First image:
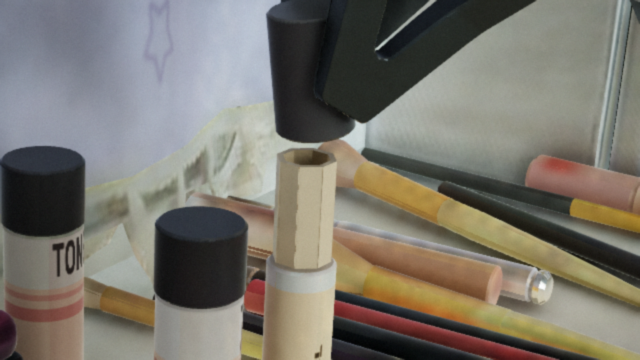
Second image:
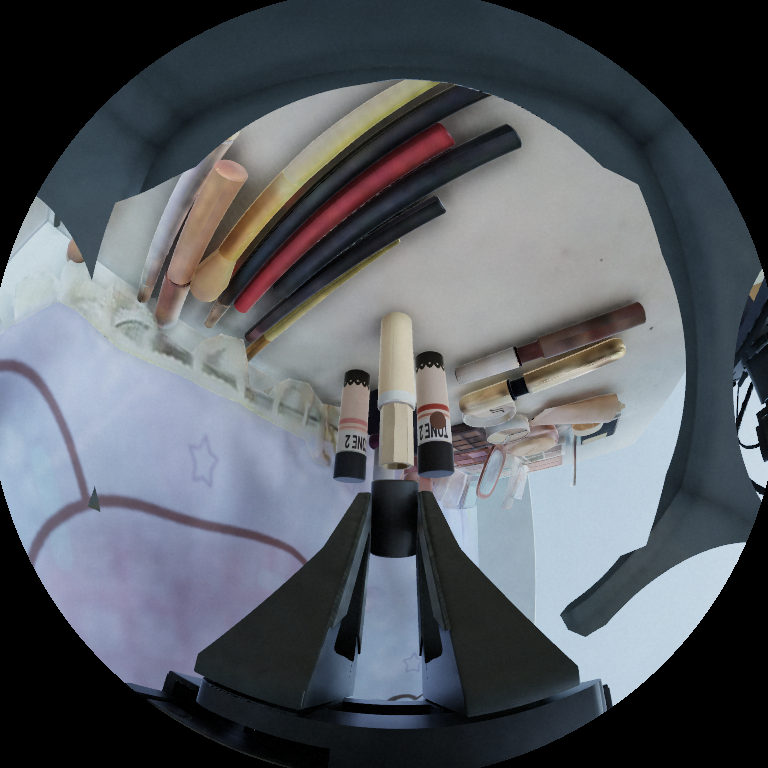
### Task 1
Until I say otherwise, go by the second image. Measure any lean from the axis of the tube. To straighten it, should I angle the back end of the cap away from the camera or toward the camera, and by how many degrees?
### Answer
Toward the camera, 7.6 degrees

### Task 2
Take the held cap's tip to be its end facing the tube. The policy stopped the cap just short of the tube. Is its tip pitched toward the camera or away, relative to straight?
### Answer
Its tip is pitched toward the camera.

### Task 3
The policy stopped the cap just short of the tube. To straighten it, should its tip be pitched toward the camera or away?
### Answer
Its tip should be pitched away from the camera.

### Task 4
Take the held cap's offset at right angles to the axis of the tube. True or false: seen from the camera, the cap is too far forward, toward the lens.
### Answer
True

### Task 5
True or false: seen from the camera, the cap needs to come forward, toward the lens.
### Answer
False

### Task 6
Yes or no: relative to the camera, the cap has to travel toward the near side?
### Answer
No
